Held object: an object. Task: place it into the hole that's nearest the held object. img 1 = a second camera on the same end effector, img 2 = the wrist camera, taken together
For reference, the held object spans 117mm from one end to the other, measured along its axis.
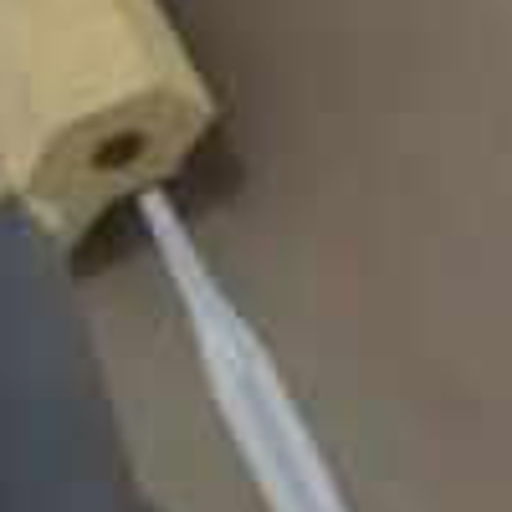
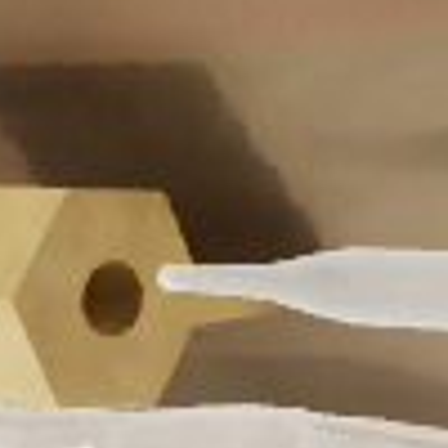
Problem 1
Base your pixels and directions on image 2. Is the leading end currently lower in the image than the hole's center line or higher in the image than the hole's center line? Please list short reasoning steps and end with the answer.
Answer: Leading end at [168, 276], hole at [112, 299]
Gap along the axis ≈ 6.1 mm
Pushed straight in, it lands at [128, 274]
Its miss has a component of 25.7 px toward the top of the picture
Scale that way ≈ 10.04 px/mm
Offset = 25.7 / 10.04 = 2.6 mm
So: Higher

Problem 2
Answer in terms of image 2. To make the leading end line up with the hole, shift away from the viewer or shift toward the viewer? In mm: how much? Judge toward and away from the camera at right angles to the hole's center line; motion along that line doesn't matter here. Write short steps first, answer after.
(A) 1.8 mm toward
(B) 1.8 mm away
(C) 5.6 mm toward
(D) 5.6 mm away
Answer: Image 2: leading end at [168, 276], hole at [112, 299]
Image 1: leading end at [150, 197], hole at [118, 151]
Let g be the gap along the axis, d the offset away from image 2's camera, and s the offset downward in image 2
s ≈ -2.6 mm
In image 2 it looks 5.2 mm out along the axis: 0.63 g + 0.77 d + 0.01 s = 5.2
In image 1 it looks 6.8 mm out along the axis: 0.86 g + 0.39 d - 0.33 s = 6.8
Solving: g = 6.1 mm, d = 1.8 mm
So: A

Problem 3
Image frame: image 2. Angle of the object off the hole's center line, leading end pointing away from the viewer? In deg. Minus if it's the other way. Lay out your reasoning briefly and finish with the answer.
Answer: If it were straight, the object would be seen about 40° from end-on
It's seen about 41° from end-on
Its tail end leans 41 - 40 = 1° away from the viewer, so its leading end points toward the viewer
So: -1

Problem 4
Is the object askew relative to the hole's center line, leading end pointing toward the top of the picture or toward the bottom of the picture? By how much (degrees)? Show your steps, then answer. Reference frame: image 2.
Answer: Leading end at [168, 276]
30 mm back along its center line: [390, 287]
If it were straight, that would be at [387, 290]
The difference has a component of 3.2 px toward the top of the picture
At about 11.09 px/mm, that's 3.2 / 11.09 = 0.3 mm
Its tail end leans asin(0.3 / 30) = 1° that way, so its leading end points toward the bottom of the picture
So: 1° down
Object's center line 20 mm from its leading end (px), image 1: [219, 332]
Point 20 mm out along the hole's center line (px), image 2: [249, 309]
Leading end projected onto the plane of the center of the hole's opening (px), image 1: [130, 159]
